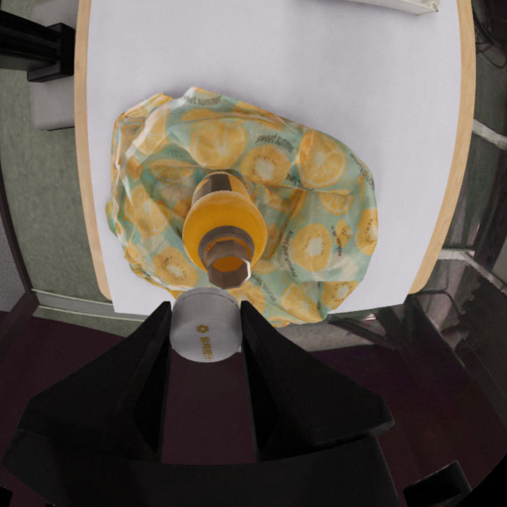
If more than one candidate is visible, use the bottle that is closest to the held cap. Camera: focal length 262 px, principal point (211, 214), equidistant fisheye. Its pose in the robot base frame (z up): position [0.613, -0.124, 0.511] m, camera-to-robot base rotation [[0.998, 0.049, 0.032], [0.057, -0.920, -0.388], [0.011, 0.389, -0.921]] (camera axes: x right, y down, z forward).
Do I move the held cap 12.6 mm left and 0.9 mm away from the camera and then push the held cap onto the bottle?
Not yet. That move goes the wrong way. Move the held cap 12.6 mm right and 0.9 mm away from the camera. Then push it straight on.
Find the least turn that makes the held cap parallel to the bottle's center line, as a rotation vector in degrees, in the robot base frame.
[-1, 0, 0]
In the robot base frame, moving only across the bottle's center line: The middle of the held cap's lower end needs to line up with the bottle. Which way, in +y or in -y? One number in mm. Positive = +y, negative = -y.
0.5
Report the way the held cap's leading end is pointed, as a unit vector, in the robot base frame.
[0.00, 0.01, -1.00]
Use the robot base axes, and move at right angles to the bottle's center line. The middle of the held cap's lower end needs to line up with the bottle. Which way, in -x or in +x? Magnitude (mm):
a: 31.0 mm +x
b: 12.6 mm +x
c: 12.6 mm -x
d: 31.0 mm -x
b
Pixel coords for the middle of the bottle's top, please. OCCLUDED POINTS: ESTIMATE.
(229, 272)
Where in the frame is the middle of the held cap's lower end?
(206, 311)
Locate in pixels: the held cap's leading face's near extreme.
(203, 286)
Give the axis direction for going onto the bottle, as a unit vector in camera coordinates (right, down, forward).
[-0.01, -0.39, 0.92]
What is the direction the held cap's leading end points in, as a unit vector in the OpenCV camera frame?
[-0.01, -0.40, 0.92]
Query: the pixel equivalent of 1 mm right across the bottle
1.8
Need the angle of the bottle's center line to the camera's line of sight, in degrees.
36°
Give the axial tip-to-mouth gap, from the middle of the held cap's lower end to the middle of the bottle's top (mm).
32.1 mm
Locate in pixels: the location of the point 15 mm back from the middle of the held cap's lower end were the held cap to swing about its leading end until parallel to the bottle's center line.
(206, 336)
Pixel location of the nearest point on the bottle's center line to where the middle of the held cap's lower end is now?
(233, 311)
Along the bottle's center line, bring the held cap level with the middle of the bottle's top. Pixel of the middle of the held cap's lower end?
(206, 272)
